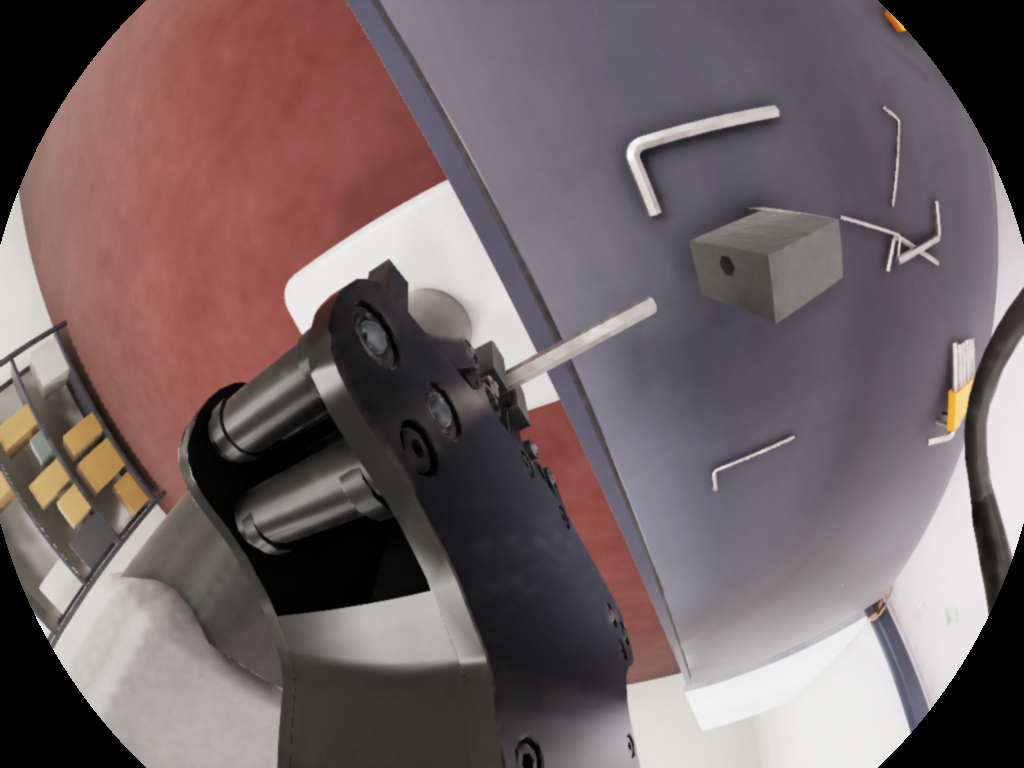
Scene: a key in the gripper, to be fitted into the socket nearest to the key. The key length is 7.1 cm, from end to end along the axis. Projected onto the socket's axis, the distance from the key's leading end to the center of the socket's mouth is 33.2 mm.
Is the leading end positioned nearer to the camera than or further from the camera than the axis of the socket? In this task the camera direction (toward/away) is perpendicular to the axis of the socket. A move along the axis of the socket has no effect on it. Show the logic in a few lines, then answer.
Leading end at (652, 303), socket at (727, 265)
Gap along the axis ≈ 33.2 mm
Pushed straight in, it lands at (734, 262)
Its miss has a component of 7.7 px nearer to the camera
Scale that way ≈ 1.89 px/mm
Offset = 7.7 / 1.89 = 4.1 mm
Final answer: nearer

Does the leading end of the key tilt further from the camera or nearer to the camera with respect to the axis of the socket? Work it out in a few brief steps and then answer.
Leading end at (652, 303)
30 mm back along its center line: (557, 354)
If it were straight, that would be at (557, 351)
The difference has a component of 1.6 px further from the camera
At about 0.6 px/mm, that's 1.6 / 0.6 = 2.7 mm
Its tail end leans asin(2.7 / 30) = 5° that way, so its leading end points nearer to the camera
Final answer: nearer

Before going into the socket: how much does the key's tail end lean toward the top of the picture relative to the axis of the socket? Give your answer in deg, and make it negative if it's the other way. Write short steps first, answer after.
Leading end at (652, 303)
30 mm back along its center line: (557, 354)
If it were straight, that would be at (557, 351)
The difference has a component of 2.6 px toward the bottom of the picture
At about 3.85 px/mm, that's 2.6 / 3.85 = 0.7 mm
Its tail end leans asin(0.7 / 30) = 1° that way, so its leading end points toward the top of the picture
Final answer: -1

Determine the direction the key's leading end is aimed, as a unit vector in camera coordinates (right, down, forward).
[0.88, -0.47, -0.08]

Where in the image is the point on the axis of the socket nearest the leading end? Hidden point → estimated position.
(647, 306)
